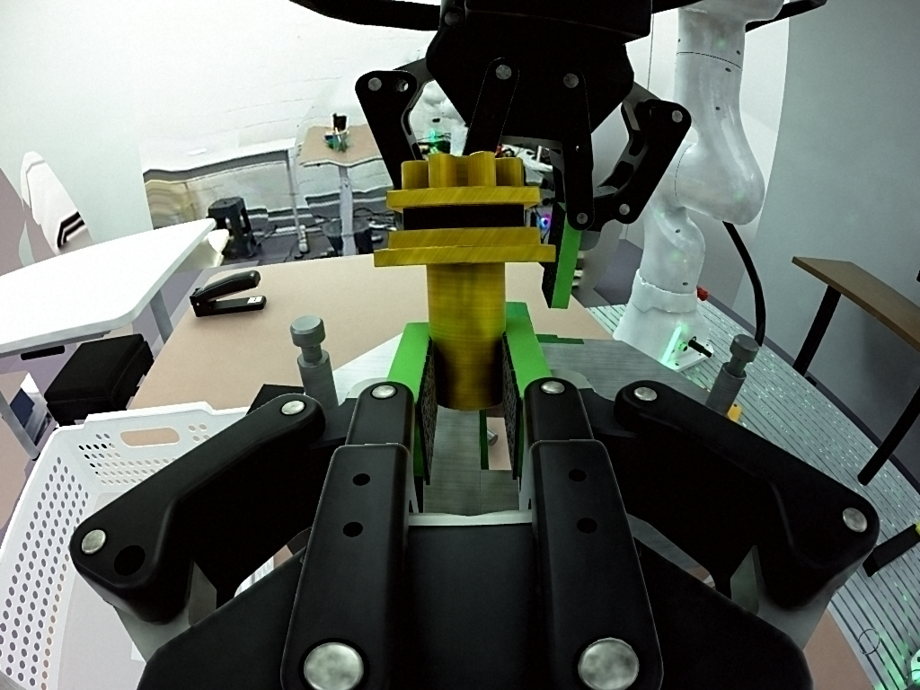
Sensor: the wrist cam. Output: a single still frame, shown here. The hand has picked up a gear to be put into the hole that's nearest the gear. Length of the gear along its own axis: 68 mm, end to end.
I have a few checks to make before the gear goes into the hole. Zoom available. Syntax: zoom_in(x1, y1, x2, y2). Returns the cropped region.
zoom_in(160, 50, 690, 580)
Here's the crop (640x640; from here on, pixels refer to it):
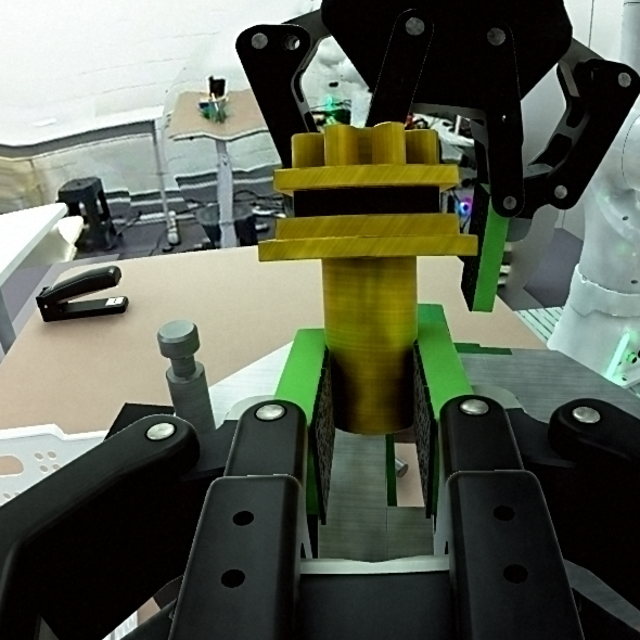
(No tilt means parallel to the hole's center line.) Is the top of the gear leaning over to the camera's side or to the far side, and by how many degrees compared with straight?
To the far side, 17.5 degrees.
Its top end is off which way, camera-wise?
Away from the camera.
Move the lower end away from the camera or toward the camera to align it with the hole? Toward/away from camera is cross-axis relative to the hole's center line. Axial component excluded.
away
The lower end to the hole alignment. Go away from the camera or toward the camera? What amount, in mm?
away, 4.4 mm
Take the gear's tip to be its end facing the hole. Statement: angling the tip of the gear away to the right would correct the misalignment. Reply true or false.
false
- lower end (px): (373, 417)
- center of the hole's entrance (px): (451, 454)
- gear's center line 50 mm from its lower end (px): (367, 212)
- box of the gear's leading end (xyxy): [330, 402, 417, 436]
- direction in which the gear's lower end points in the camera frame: [0.03, 0.96, 0.26]
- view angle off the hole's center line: 46.0°
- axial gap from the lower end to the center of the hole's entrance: 13.3 mm
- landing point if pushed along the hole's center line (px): (371, 454)
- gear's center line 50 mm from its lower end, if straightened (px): (385, 223)
